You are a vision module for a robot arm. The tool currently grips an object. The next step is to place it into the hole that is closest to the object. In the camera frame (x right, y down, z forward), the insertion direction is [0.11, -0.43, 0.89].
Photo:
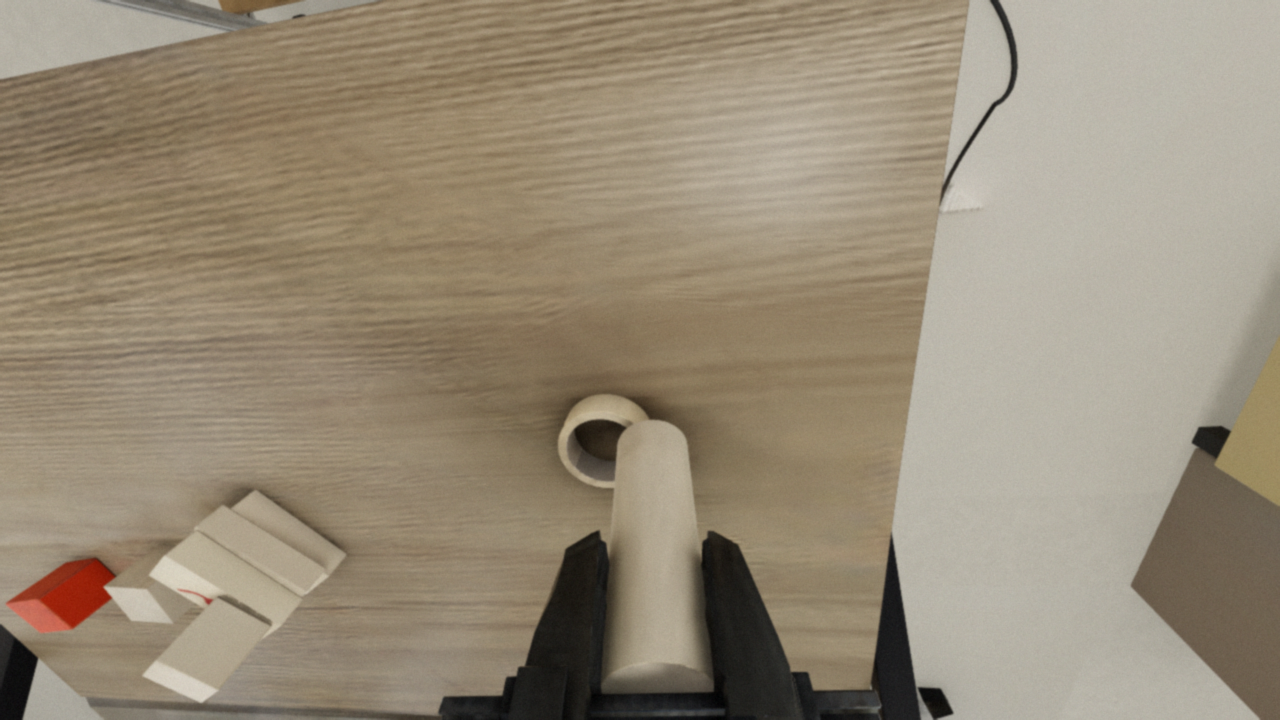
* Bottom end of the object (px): (652, 447)
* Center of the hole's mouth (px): (603, 451)
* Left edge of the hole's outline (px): (566, 443)
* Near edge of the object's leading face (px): (659, 419)
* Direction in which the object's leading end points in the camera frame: [0.01, -0.51, 0.86]
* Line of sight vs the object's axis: 41°
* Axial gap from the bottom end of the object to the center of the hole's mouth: 2.5 mm
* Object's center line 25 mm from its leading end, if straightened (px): (646, 488)
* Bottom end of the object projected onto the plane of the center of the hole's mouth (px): (652, 443)
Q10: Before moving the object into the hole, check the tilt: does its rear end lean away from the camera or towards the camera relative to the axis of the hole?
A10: Away
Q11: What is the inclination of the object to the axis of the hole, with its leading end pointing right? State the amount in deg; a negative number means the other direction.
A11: -6
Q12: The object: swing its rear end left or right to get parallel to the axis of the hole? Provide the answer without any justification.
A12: Left
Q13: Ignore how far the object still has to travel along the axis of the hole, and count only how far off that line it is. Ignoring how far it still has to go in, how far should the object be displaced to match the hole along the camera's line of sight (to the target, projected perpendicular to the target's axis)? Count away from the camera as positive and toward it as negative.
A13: +9.8 mm
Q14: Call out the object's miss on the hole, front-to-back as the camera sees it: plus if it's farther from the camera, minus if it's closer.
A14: -9.8 mm
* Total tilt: 7°
